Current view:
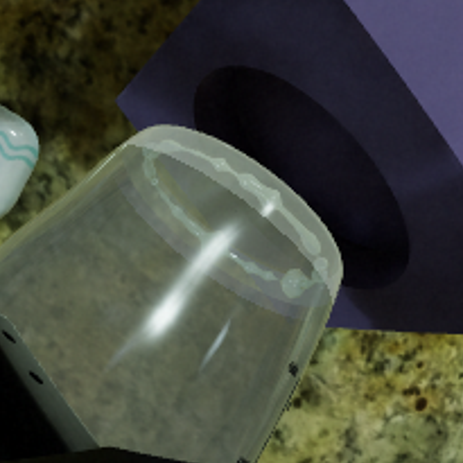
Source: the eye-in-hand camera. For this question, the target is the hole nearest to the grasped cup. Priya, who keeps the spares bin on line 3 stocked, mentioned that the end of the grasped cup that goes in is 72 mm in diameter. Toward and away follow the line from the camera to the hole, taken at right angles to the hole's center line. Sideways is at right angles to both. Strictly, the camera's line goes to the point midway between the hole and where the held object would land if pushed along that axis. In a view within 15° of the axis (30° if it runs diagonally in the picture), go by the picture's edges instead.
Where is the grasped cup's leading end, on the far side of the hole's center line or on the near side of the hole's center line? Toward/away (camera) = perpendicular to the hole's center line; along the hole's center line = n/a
far side
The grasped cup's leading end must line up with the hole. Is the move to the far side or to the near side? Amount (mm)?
near side, 12 mm
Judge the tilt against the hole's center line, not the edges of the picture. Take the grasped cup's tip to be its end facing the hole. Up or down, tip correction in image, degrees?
Down 10.4°
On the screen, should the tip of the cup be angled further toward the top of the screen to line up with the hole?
No
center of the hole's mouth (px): (291, 186)
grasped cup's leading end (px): (240, 207)
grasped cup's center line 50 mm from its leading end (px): (125, 354)
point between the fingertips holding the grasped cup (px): (84, 384)
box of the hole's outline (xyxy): [193, 66, 409, 289]
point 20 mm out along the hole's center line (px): (238, 235)
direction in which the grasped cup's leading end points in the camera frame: [0.58, -0.67, 0.47]
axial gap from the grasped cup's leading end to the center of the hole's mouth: 10 mm
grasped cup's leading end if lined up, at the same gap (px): (266, 209)
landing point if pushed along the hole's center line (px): (264, 185)
